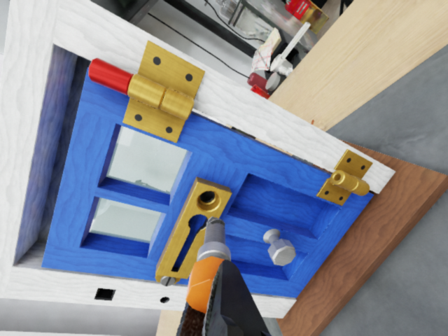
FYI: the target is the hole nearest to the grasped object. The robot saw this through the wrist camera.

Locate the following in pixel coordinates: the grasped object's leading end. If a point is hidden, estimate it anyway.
(215, 218)

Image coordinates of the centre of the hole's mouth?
(208, 201)

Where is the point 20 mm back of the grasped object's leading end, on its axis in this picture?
(214, 239)

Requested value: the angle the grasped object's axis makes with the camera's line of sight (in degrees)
35

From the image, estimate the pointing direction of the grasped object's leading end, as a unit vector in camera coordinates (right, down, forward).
[-0.01, -0.34, 0.94]

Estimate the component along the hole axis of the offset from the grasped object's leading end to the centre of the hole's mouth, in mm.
25

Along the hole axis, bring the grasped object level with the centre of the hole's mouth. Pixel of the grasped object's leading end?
(210, 198)

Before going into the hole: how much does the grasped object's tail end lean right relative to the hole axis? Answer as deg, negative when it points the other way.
-11

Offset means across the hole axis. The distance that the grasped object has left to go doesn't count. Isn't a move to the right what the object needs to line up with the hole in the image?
No

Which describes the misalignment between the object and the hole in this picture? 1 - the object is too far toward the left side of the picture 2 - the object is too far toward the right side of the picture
2

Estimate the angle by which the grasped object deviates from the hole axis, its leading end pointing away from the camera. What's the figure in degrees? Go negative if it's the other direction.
+5

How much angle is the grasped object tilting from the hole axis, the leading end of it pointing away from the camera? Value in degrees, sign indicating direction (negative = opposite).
+5

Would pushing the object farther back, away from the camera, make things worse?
No

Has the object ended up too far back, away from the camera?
No
